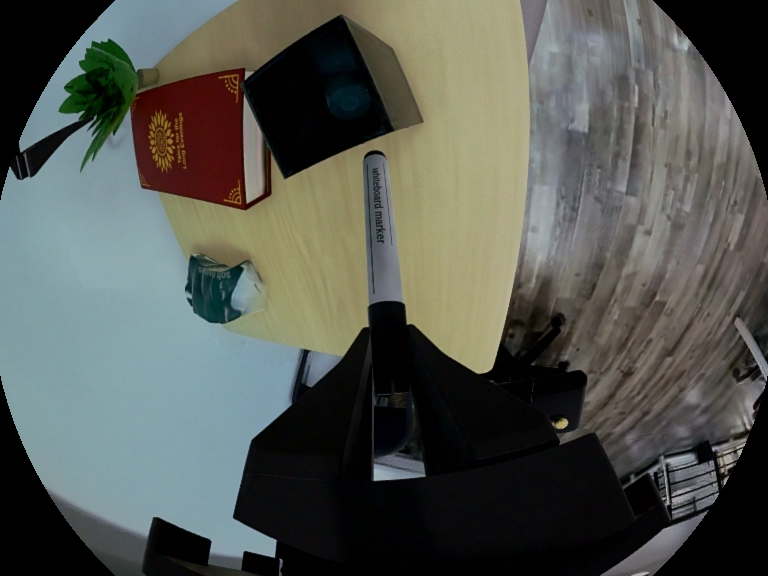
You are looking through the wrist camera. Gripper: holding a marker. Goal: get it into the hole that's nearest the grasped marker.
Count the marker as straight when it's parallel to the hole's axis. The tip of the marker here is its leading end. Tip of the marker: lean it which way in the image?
Left
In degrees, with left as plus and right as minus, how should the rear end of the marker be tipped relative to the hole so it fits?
-11°
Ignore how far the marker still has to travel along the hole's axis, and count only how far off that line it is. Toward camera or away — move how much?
6.2 mm away from the camera.
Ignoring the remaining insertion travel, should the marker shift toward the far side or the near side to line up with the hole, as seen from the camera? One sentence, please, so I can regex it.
It should shift toward the far side.
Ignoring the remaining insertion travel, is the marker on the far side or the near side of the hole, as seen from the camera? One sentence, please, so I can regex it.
It is on the near side.
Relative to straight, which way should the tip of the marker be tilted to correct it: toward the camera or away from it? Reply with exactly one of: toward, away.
toward
